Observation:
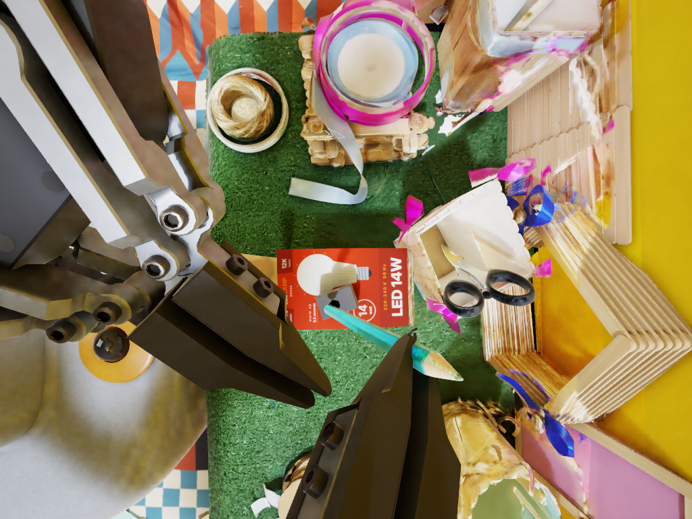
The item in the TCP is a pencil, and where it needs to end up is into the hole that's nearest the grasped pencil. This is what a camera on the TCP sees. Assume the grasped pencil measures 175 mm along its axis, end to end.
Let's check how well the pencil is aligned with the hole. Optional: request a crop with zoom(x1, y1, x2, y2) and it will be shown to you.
zoom(280, 250, 380, 350)
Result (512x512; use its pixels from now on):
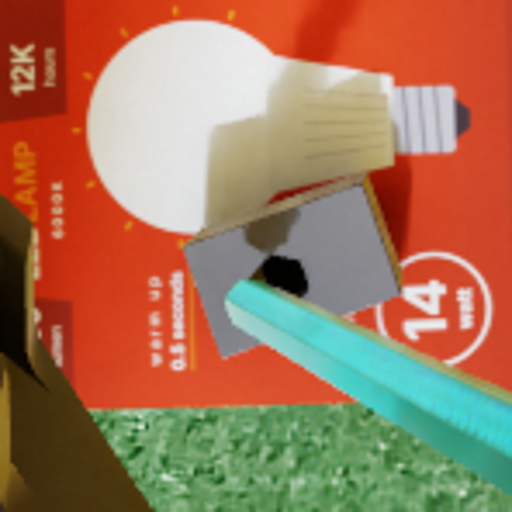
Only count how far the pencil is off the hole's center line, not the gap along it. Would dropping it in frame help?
No
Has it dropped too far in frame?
Yes
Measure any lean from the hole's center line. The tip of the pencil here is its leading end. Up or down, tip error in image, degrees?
Down 2.4°
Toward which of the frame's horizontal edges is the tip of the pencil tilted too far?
Toward the bottom edge
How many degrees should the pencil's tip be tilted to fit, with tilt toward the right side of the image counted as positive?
16.2°
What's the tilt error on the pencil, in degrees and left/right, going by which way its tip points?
16.2° left
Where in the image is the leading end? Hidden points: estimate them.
(248,302)
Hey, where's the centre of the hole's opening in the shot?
(279,283)
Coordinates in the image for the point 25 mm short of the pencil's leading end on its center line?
(283,321)
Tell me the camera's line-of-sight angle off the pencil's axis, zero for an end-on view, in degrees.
12.5
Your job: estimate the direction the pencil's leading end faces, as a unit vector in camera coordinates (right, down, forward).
[-0.24, 0.05, 0.97]
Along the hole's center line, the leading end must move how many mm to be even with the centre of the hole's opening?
Can't tell exactly from nearly end-on: about 0 to 24 mm. A side view would settle it.
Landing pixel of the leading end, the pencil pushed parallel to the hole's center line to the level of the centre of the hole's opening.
(256,289)
